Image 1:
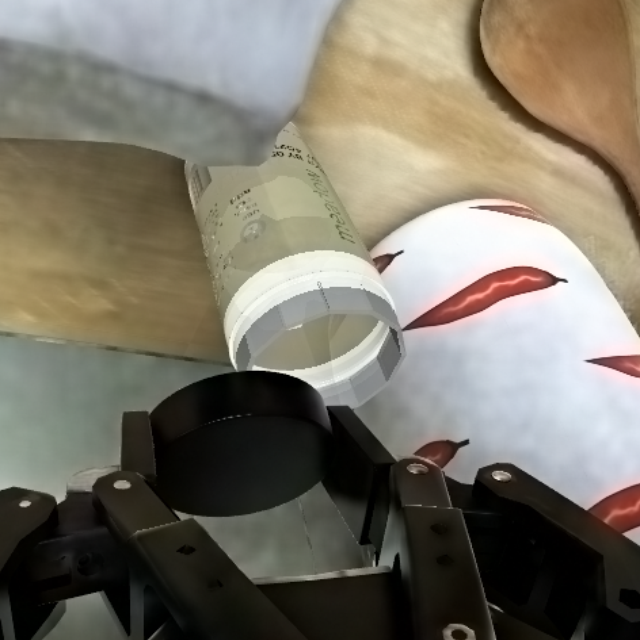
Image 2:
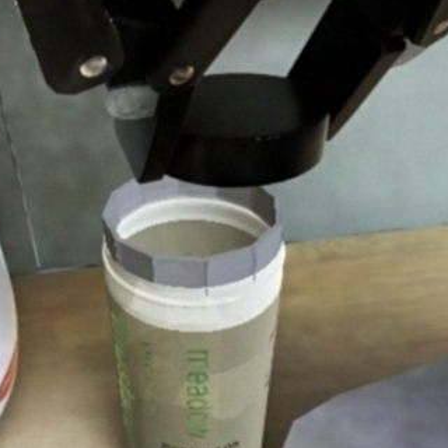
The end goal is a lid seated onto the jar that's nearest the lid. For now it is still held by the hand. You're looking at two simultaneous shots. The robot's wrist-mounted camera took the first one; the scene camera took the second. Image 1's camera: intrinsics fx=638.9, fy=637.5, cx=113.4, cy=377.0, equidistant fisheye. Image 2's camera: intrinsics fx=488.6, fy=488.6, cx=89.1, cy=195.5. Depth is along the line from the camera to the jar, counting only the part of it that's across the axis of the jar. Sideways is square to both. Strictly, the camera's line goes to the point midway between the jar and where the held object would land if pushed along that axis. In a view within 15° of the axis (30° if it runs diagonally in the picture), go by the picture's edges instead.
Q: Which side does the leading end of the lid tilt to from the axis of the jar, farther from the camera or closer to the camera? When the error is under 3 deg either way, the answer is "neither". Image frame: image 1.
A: neither
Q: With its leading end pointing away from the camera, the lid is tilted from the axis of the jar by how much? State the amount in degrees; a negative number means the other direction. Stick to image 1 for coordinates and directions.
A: +1
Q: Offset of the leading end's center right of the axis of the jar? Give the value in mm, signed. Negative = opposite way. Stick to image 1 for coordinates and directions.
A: -27.5
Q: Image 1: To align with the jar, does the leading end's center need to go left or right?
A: Right
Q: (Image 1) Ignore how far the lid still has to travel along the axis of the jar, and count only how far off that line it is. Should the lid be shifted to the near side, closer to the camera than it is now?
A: Yes
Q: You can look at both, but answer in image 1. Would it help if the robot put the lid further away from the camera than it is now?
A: No
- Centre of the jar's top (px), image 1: (326, 370)
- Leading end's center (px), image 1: (234, 431)
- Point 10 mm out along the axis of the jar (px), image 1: (336, 401)
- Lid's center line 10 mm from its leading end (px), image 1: (240, 462)
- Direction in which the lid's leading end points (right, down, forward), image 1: [-0.04, -0.76, 0.65]
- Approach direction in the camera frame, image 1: [-0.06, -0.77, 0.64]
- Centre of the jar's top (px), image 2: (189, 206)
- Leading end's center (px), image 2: (228, 144)
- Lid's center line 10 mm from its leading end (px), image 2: (230, 111)
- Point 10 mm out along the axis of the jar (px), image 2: (188, 171)
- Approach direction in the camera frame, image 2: [0.12, 0.85, 0.51]
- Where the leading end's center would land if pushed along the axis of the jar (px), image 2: (228, 156)
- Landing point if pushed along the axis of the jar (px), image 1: (232, 419)
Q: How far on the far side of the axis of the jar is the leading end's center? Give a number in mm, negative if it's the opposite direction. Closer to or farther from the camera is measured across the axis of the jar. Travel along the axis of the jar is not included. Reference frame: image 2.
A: +27.3
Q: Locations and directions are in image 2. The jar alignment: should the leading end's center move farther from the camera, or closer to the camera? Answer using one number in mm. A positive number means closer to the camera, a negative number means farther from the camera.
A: +27.3
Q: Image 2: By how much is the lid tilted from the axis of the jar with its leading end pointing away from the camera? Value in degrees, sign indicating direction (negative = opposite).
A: 0
